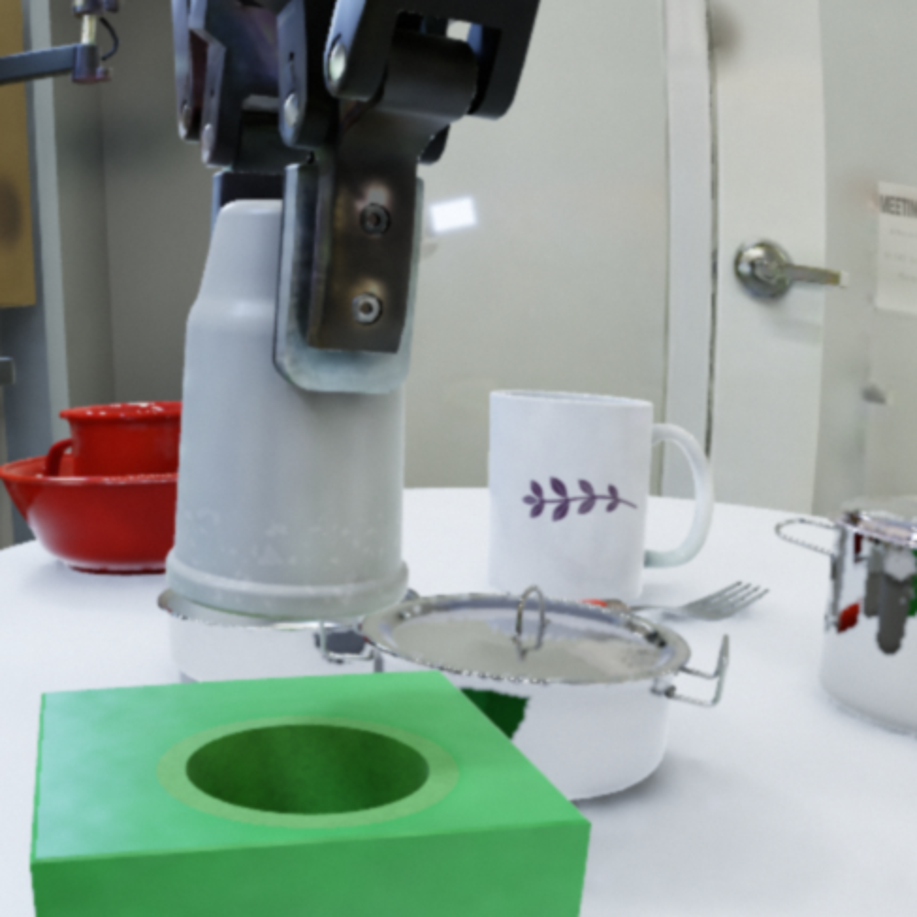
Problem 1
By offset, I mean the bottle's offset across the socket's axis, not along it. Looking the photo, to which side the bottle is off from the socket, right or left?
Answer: Left
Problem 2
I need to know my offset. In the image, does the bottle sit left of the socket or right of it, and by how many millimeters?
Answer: Left of it, 4 mm
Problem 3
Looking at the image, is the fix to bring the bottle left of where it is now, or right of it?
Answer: The fix is to bring it right.
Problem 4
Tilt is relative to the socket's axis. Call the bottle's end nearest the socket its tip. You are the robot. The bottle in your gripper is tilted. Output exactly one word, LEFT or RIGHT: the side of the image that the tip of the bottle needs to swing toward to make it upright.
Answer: RIGHT
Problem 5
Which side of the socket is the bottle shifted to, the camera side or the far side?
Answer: The far side, 9 mm.
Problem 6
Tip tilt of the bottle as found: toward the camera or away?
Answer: As found, the tip is tilted 4.1° away from the camera.
